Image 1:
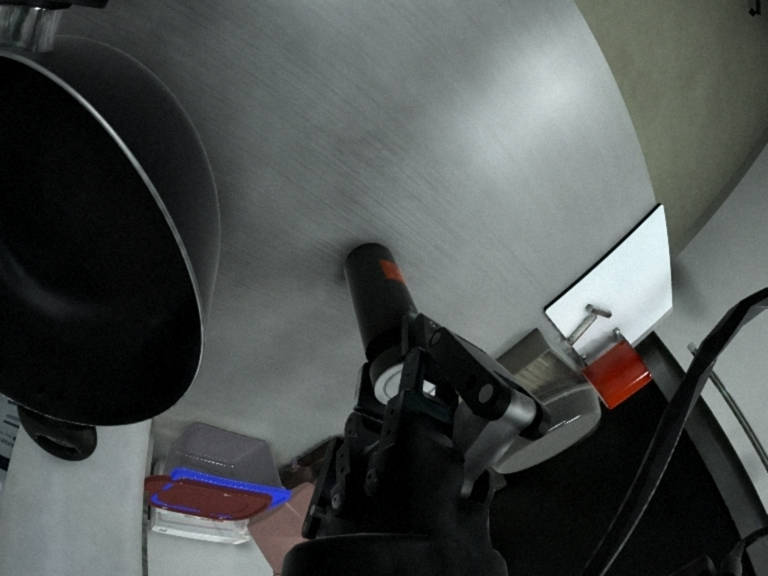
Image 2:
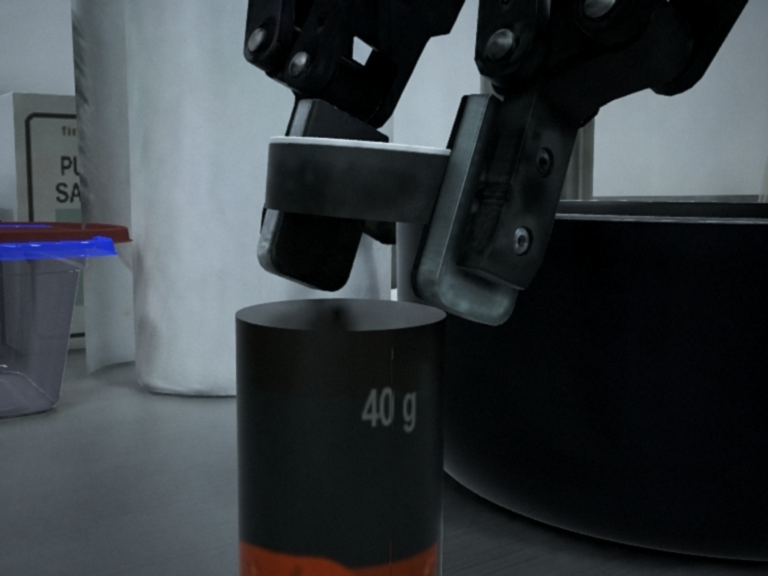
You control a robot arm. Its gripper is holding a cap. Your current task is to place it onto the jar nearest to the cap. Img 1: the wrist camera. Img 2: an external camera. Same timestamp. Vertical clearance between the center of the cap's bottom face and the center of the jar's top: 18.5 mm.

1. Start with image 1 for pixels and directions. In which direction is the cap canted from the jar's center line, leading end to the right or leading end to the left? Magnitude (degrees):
0.1° right
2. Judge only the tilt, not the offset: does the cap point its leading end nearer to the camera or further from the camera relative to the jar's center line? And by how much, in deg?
4.4° further
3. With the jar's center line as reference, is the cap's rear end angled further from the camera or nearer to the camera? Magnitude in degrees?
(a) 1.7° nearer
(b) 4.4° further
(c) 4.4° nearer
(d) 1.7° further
c
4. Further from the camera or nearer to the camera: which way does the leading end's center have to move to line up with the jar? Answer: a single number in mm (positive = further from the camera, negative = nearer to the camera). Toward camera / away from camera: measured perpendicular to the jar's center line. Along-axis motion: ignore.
6
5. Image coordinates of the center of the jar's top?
[398, 348]
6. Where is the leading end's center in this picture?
[405, 367]
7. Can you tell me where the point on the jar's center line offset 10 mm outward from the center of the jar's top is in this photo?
[402, 361]
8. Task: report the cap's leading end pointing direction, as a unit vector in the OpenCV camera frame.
[-0.21, -0.59, 0.78]
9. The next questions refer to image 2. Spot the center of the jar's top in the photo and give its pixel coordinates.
[341, 311]
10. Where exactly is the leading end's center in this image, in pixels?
[372, 215]
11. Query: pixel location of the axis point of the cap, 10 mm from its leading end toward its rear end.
[376, 163]
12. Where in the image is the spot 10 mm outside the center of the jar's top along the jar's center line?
[341, 260]
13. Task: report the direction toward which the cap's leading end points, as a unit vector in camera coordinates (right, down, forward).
[-0.08, 0.99, 0.11]
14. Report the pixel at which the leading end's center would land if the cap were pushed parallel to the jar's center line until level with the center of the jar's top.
[371, 312]
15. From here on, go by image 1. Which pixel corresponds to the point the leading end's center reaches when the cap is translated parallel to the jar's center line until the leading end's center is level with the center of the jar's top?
[397, 342]
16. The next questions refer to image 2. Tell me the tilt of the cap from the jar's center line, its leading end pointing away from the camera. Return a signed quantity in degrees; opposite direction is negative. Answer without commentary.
-0.1
